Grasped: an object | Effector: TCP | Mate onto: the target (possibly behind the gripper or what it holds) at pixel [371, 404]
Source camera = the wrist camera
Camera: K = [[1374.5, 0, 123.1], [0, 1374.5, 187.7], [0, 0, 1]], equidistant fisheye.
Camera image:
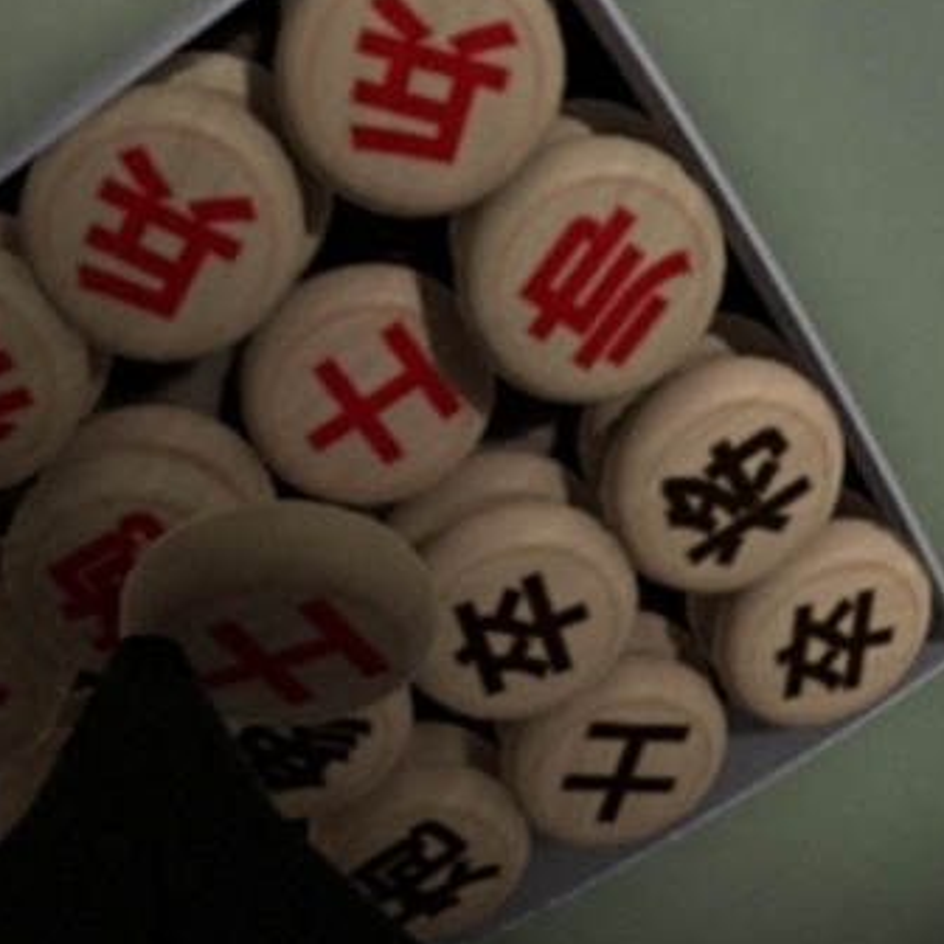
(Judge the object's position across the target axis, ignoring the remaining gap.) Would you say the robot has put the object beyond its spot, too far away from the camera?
Yes
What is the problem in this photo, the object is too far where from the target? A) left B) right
A
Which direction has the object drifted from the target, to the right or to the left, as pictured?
It has drifted to the left.
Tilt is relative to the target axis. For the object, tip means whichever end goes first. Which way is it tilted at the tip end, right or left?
right
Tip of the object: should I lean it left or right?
Left.
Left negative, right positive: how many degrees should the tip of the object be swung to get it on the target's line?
-5°
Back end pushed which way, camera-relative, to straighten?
Toward the camera.
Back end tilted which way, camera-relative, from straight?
Away from the camera.
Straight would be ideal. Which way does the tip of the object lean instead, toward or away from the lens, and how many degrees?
Toward the lens, 21°
